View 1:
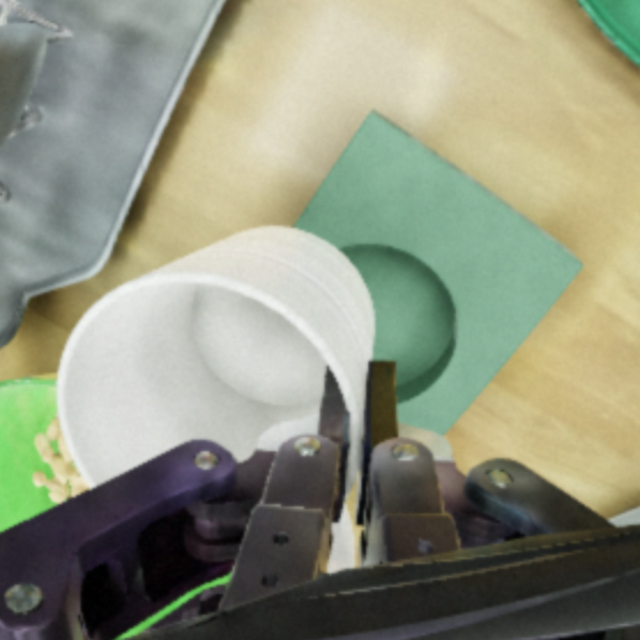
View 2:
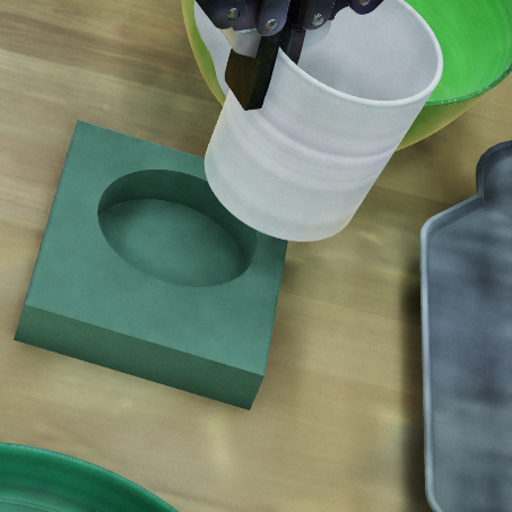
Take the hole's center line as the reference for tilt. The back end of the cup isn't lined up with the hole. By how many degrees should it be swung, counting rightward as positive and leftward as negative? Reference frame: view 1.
+3°
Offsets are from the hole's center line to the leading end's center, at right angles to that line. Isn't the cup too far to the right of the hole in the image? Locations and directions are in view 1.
No
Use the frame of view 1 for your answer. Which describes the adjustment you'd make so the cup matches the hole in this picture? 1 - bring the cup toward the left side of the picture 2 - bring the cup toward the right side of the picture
2
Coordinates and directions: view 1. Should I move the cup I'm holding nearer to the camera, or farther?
I should move it farther.
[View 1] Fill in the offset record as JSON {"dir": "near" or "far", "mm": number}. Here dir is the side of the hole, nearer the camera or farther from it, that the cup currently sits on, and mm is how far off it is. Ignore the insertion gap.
{"dir": "near", "mm": 7.0}
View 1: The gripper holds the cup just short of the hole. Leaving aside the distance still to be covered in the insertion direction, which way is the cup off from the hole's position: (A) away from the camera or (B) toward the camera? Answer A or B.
B
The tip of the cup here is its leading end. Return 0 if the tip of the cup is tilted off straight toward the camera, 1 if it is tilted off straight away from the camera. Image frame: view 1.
1
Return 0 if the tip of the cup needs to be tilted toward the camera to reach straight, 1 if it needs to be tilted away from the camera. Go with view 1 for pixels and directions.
0
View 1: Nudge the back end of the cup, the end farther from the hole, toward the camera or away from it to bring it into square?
Away from it
